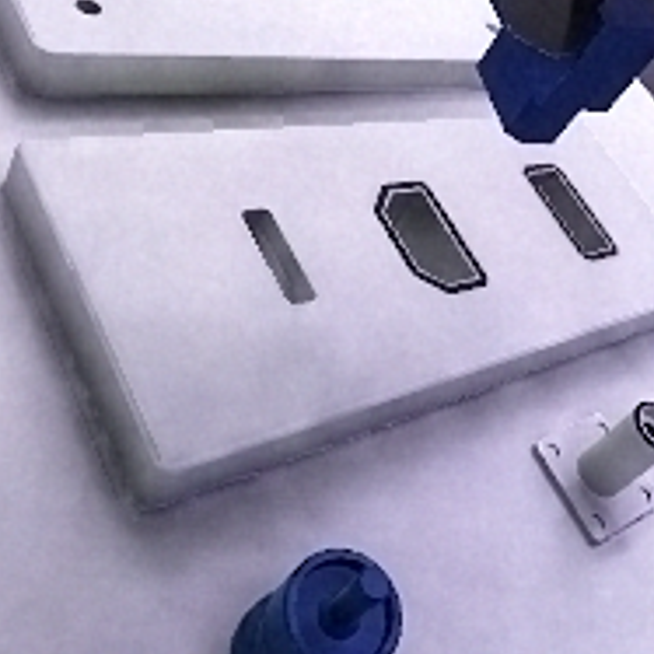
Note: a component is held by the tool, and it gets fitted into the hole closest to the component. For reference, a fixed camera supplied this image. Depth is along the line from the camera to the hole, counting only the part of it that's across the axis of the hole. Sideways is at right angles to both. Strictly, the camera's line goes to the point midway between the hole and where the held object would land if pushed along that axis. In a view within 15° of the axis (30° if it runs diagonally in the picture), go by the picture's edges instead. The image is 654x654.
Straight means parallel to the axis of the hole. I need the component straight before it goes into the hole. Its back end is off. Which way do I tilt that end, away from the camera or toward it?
Away from the camera.
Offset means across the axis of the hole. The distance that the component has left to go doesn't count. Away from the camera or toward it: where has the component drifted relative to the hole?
Away from it
